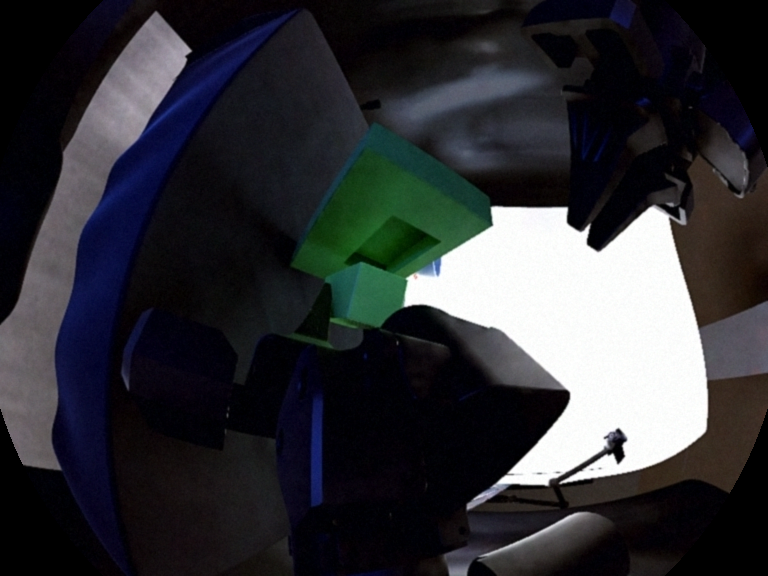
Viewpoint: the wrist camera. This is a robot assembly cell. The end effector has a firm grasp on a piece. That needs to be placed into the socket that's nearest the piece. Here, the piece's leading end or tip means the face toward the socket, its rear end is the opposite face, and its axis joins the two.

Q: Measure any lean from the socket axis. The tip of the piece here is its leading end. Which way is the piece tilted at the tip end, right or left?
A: Right
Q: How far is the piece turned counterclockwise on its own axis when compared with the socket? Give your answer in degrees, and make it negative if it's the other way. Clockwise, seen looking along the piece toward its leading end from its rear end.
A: -1
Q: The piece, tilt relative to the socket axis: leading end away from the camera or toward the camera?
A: toward
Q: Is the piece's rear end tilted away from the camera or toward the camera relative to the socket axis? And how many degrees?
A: away, 14 degrees
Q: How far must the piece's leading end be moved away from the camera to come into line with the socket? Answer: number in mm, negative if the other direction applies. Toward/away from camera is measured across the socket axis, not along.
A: 0.4
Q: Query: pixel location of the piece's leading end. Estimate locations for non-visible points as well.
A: (361, 277)
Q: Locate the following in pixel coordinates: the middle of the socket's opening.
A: (387, 253)
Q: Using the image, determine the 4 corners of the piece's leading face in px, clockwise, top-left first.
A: (325, 276), (361, 261), (408, 279), (362, 289)
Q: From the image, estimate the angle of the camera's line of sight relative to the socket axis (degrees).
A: 56 degrees
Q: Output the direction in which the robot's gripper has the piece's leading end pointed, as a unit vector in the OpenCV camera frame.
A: [0.23, -0.95, 0.22]
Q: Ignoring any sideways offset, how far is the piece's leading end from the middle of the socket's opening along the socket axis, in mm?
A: 21.1 mm
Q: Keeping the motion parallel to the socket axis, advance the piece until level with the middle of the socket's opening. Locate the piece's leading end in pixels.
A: (367, 249)
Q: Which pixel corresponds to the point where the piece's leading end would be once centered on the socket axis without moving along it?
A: (382, 281)
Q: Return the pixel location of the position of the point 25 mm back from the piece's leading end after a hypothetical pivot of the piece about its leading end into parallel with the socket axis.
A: (354, 316)
